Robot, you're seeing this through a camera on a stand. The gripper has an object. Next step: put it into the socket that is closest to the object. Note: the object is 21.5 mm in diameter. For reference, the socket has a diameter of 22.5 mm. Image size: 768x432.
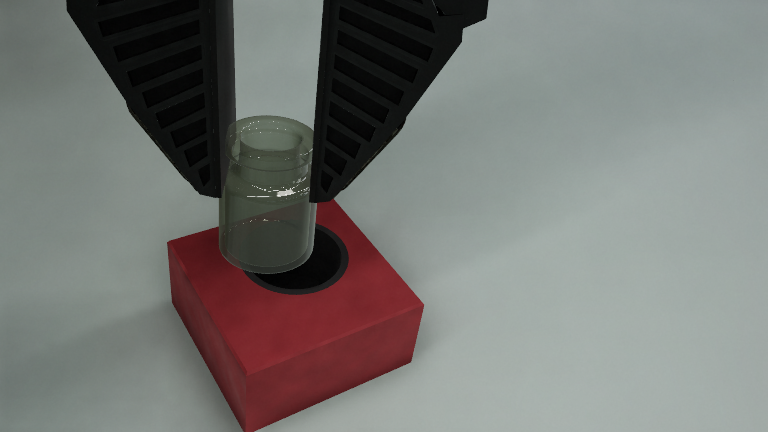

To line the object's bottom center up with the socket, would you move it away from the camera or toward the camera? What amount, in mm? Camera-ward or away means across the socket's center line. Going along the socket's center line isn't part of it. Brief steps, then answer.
Bottom at (266, 246), socket at (294, 255)
Gap along the axis ≈ 4.0 mm
Pushed straight in, it lands at (266, 258)
Its miss has a component of 4.8 px toward the camera
Scale that way ≈ 2.93 px/mm
Offset = 4.8 / 2.93 = 1.6 mm
=> away, 1.6 mm
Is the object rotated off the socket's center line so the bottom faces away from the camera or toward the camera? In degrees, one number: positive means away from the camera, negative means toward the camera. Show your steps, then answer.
If it were straight, the object would be seen about 47° from end-on
It's seen about 54° from end-on
Its back end leans 54 - 47 = 7° away from the camera, so its bottom points toward the camera
=> -7
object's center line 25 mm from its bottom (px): (270, 151)
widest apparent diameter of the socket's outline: 95 px
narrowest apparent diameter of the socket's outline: 65 px
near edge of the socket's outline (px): (293, 289)
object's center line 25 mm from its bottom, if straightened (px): (269, 158)
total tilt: 7°
